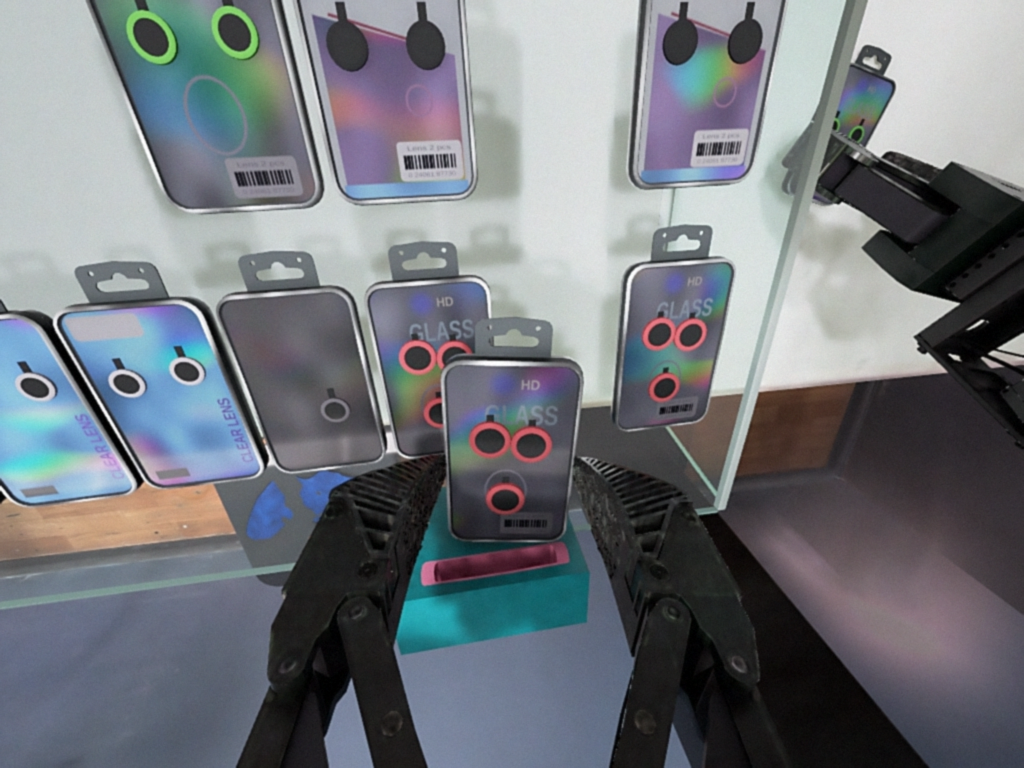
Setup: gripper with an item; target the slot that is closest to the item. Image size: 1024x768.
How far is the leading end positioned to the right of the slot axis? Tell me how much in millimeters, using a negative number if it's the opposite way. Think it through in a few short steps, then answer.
Leading end at [507, 536], slot at [496, 563]
Gap along the axis ≈ 5.4 mm
Pushed straight in, it lands at [507, 544]
Its miss has a component of 13.1 px to the right
Scale that way ≈ 2.11 px/mm
Offset = 13.1 / 2.11 = 6.2 mm
Answer: 6.2
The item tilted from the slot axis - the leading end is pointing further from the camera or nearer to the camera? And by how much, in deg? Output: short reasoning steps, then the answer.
If it were straight, the item would be seen about 42° from end-on
It's seen about 43° from end-on
Its back end leans 43 - 42 = 1° further from the camera, so its leading end points nearer to the camera
Answer: nearer, 1 deg
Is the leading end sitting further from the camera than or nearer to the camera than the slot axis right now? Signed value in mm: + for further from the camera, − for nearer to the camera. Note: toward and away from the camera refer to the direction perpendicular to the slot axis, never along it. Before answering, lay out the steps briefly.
Leading end at [507, 536], slot at [496, 563]
Gap along the axis ≈ 5.4 mm
Pushed straight in, it lands at [507, 544]
Its miss has a component of 17.4 px further from the camera
Scale that way ≈ 1.74 px/mm
Offset = 17.4 / 1.74 = 10.0 mm
Answer: 10.0
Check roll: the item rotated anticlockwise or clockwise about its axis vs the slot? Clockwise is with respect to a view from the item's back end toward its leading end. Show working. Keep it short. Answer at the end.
Across its leading end, its midline runs from [458, 535] to [555, 536]
Matched to the slot, that would run from [457, 540] to [554, 532]
So it's rolled about 7° clockwise
Answer: clockwise
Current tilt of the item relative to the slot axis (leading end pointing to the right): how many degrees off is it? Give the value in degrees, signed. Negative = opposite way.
-5
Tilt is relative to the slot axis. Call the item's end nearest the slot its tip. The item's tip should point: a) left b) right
b
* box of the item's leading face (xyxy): [457, 528, 555, 543]
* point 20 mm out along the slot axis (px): [493, 531]
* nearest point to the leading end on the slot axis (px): [495, 554]
